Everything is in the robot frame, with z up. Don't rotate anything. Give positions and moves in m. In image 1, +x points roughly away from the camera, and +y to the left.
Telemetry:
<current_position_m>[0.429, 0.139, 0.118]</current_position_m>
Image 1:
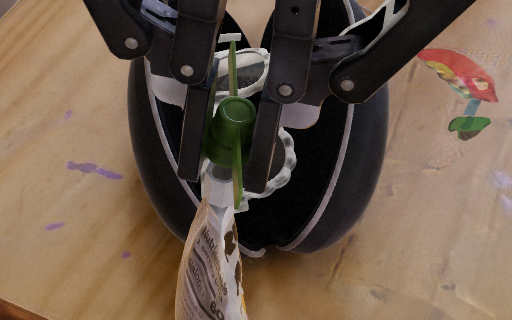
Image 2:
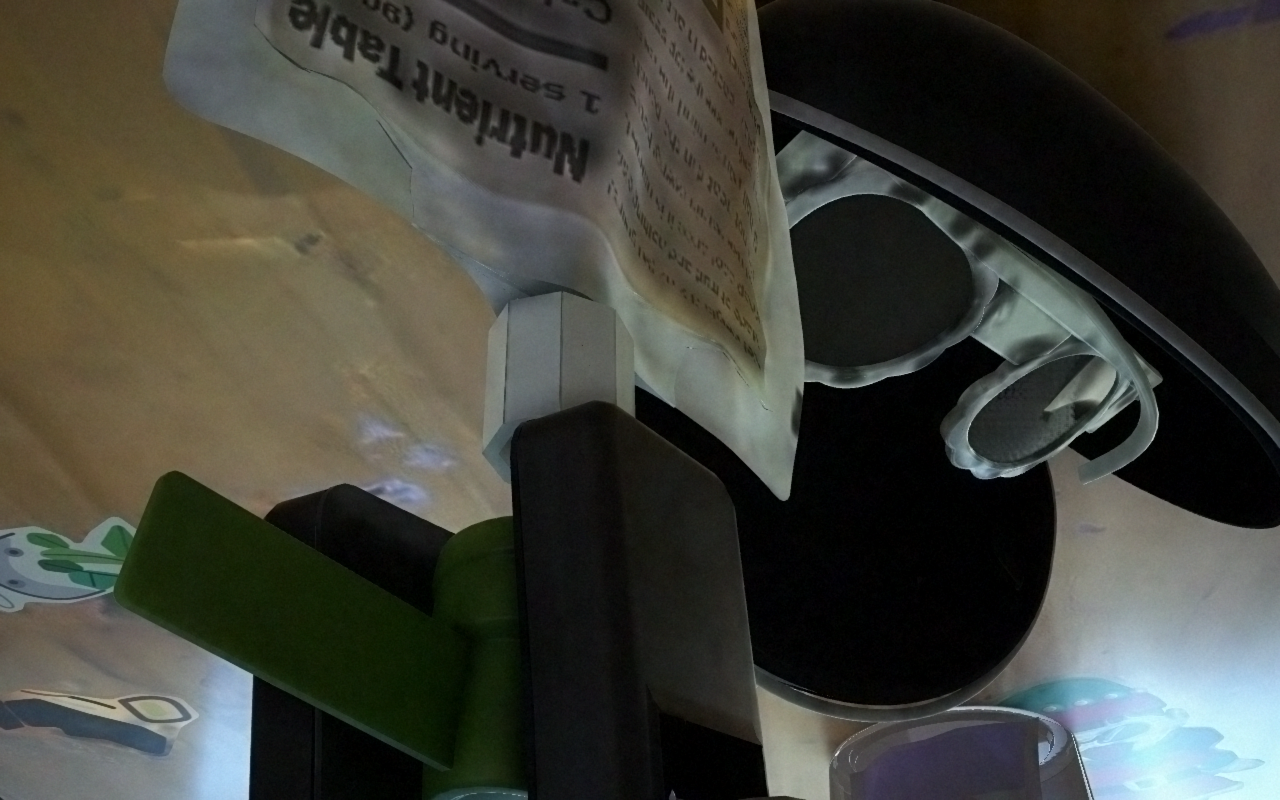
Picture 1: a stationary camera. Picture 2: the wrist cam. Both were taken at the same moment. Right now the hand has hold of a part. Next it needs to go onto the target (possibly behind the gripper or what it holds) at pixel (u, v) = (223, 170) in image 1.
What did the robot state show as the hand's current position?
[0.429, 0.139, 0.118]

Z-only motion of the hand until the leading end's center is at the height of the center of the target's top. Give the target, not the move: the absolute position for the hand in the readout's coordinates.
[0.429, 0.139, 0.107]

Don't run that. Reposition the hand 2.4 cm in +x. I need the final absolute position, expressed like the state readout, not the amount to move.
[0.453, 0.139, 0.118]
